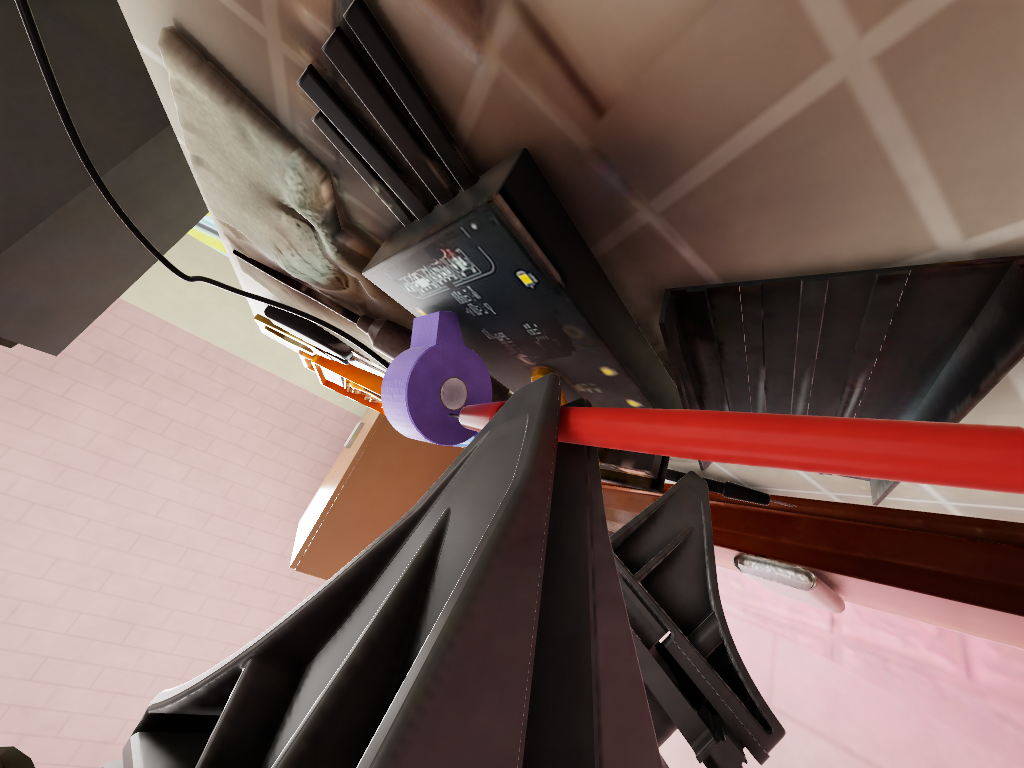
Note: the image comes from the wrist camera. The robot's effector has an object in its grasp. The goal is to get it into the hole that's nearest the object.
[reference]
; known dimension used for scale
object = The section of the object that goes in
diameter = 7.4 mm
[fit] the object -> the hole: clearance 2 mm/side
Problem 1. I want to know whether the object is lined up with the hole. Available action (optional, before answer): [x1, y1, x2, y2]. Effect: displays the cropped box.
[370, 330, 520, 480]
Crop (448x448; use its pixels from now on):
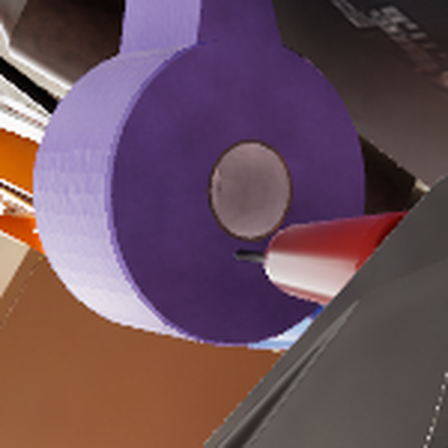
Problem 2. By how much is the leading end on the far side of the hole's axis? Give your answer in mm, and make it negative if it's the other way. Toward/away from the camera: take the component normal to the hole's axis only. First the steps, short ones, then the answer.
Leading end at (235, 254), hole at (251, 190)
Gap along the axis ≈ 1.8 mm
Pushed straight in, it lands at (226, 253)
Its miss has a component of 19.5 px closer to the camera
Scale that way ≈ 6.98 px/mm
Offset = 19.5 / 6.98 = 2.8 mm
=> -2.8
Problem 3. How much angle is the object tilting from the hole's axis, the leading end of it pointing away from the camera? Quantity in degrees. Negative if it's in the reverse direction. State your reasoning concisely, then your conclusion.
Leading end at (235, 254)
20 mm back along its center line: (324, 261)
If it were straight, that would be at (347, 267)
The difference has a component of 22.0 px closer to the camera
At about 7.49 px/mm, that's 22.0 / 7.49 = 2.9 mm
Its tail end leans asin(2.9 / 20) = 8° that way, so its leading end points farther from the camera
=> 8
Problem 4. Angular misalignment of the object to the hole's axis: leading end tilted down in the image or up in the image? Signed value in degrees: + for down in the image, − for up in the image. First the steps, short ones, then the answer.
Leading end at (235, 254)
20 mm back along its center line: (324, 261)
If it were straight, that would be at (347, 267)
The difference has a component of 4.6 px up in the image
At about 9.84 px/mm, that's 4.6 / 9.84 = 0.5 mm
Its tail end leans asin(0.5 / 20) = 1° that way, so its leading end points down in the image
=> 1
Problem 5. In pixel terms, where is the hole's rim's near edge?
(211, 186)
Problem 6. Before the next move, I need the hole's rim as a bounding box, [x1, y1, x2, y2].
[211, 143, 289, 237]
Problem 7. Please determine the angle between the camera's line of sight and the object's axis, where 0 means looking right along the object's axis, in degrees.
26
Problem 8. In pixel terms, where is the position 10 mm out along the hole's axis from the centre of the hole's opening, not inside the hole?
(303, 192)
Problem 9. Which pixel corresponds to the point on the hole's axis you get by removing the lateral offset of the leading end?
(260, 190)
